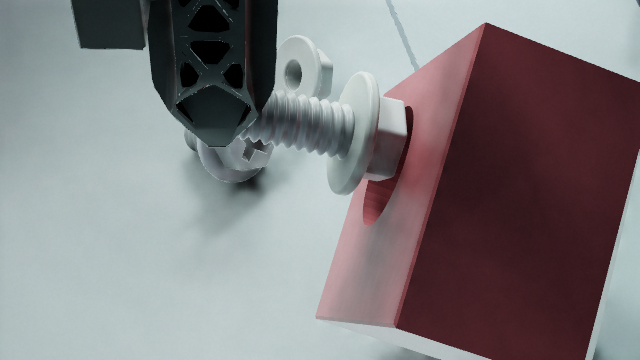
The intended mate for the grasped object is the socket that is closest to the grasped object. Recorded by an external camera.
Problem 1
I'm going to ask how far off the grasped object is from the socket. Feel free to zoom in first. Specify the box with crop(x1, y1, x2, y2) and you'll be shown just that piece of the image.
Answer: crop(260, 0, 550, 290)
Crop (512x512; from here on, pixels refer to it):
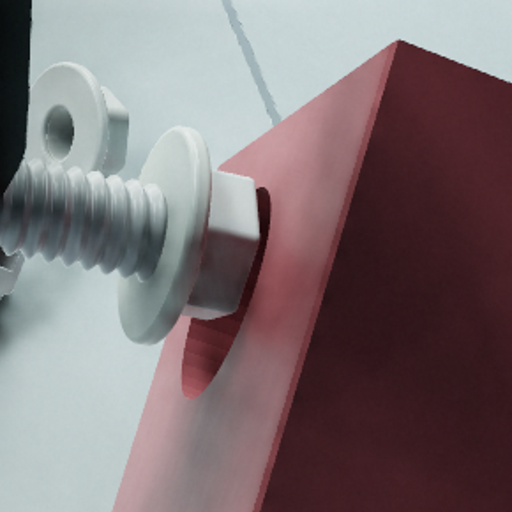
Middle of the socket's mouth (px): (224, 292)
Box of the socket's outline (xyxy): [181, 187, 271, 399]
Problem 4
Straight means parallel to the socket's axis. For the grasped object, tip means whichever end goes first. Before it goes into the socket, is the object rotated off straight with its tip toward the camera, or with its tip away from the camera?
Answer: It's rotated with its tip away from the camera.
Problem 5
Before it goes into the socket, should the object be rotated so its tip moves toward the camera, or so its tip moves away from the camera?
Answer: It should be rotated so its tip moves toward the camera.
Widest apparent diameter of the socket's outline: 224 px
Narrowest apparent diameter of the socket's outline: 51 px
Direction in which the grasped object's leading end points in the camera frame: [0.94, 0.18, 0.27]
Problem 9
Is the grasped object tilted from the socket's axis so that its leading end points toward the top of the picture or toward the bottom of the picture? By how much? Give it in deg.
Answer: Up, 8 degrees
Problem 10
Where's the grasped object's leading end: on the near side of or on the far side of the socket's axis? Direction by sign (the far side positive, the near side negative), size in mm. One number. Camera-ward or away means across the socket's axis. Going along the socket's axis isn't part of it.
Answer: -6
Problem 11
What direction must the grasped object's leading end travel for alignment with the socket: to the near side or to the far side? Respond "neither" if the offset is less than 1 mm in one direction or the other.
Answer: Far side
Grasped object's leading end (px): (234, 251)
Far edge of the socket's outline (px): (202, 283)
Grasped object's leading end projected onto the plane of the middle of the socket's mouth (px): (247, 256)
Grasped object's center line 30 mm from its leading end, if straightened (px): (54, 186)
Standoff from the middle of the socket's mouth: 2 mm
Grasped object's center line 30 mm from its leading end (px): (51, 212)
